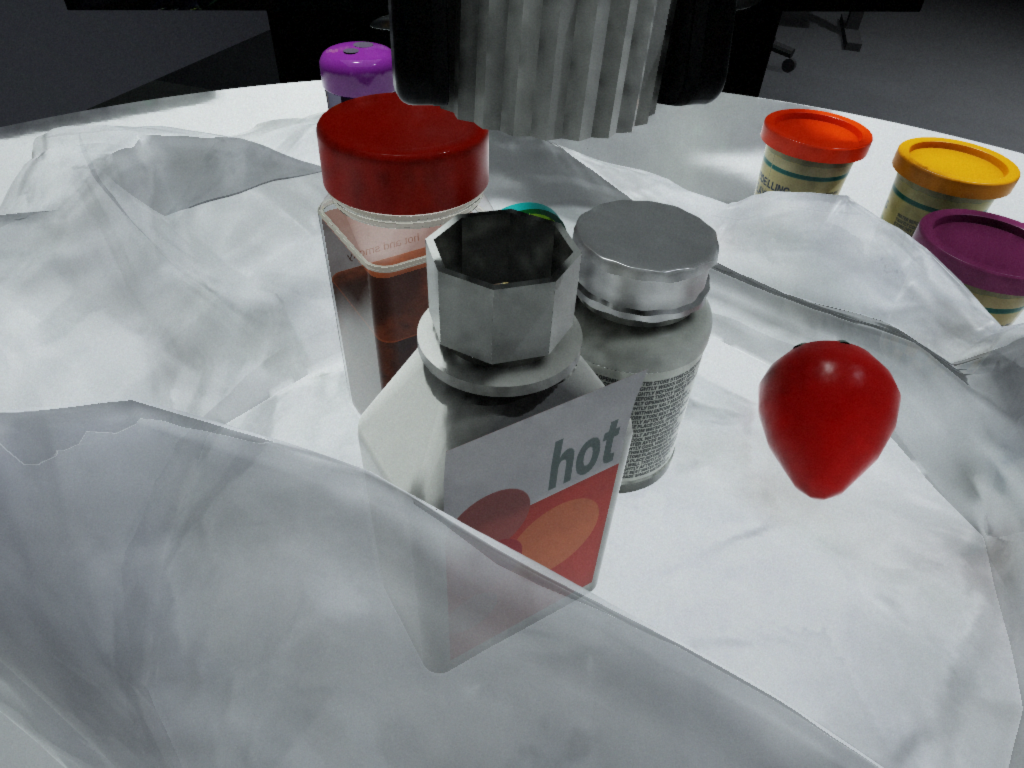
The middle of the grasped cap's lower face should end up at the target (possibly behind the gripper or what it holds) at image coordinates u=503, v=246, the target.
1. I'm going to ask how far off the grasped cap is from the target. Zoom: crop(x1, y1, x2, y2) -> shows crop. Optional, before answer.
crop(260, 0, 770, 510)
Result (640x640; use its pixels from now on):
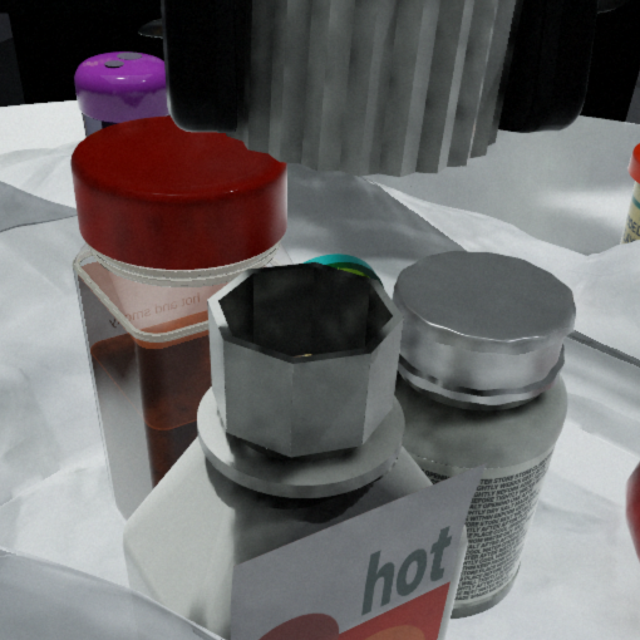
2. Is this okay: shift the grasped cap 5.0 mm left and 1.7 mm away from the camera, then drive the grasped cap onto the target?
Yes. It's already straight, so go ahead.
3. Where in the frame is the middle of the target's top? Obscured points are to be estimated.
(305, 308)
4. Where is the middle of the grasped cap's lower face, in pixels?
(354, 118)
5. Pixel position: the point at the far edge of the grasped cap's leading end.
(354, 74)
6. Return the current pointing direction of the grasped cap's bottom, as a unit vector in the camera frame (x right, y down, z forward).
[-0.07, 0.73, 0.68]
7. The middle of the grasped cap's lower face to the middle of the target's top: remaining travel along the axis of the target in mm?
26.6 mm
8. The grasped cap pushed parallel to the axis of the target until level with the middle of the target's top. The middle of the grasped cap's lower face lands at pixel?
(340, 317)
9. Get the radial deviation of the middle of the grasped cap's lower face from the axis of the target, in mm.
5.3
